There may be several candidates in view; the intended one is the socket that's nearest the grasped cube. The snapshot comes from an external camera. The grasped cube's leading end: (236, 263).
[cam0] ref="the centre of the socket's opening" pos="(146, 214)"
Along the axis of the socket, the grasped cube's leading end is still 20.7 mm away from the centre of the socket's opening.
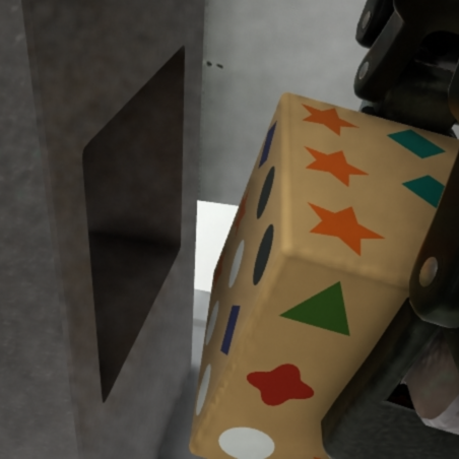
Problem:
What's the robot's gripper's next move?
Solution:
Swing the grasped cube's back end 6° toward the top of the picture and 15° toward the viewer, pivoting on its leading end. Turn it 2° clockwise, as seen from its back end. Shift the grasped cube 7.2 mm toward the top of the picture and 3.6 mm toward the viewer. Then guide it straight in.
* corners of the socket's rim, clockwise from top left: (185, 43), (180, 248), (102, 406), (81, 149)
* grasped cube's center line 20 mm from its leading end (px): (326, 289)
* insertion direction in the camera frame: [-0.95, -0.16, 0.28]
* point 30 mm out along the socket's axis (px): (285, 237)
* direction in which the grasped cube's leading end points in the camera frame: [-0.96, -0.27, 0.03]
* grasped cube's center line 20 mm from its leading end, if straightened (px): (332, 281)
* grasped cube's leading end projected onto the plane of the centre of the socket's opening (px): (145, 246)
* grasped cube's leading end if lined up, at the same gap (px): (240, 230)
